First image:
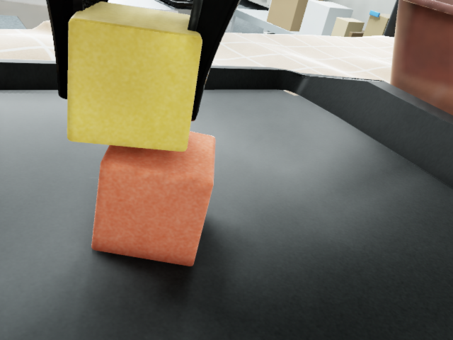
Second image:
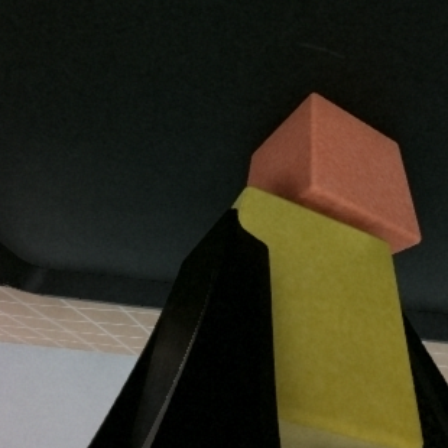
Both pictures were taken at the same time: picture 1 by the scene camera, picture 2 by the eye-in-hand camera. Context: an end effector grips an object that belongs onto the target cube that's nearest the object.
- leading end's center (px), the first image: (130, 125)
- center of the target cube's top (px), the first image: (164, 146)
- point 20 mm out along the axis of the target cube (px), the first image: (174, 89)
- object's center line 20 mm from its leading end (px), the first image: (135, 65)
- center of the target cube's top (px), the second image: (323, 244)
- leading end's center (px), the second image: (284, 247)
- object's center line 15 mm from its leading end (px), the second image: (278, 312)
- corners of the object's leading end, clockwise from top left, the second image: (248, 180), (391, 240), (310, 294), (196, 254)
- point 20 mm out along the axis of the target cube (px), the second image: (325, 328)
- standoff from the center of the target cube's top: 5 mm
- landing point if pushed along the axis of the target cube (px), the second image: (286, 229)
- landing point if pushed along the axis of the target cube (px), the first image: (128, 139)
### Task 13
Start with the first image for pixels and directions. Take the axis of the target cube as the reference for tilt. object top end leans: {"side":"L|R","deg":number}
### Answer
{"side":"L","deg":3}
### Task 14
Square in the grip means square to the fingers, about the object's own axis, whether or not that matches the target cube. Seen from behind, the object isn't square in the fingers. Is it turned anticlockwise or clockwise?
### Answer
anticlockwise
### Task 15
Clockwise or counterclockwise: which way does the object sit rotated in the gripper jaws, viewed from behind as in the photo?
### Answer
Counterclockwise
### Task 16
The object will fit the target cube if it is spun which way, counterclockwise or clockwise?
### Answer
clockwise
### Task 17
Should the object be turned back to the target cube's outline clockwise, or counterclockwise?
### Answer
clockwise
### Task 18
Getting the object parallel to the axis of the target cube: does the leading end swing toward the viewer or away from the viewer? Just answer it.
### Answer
away
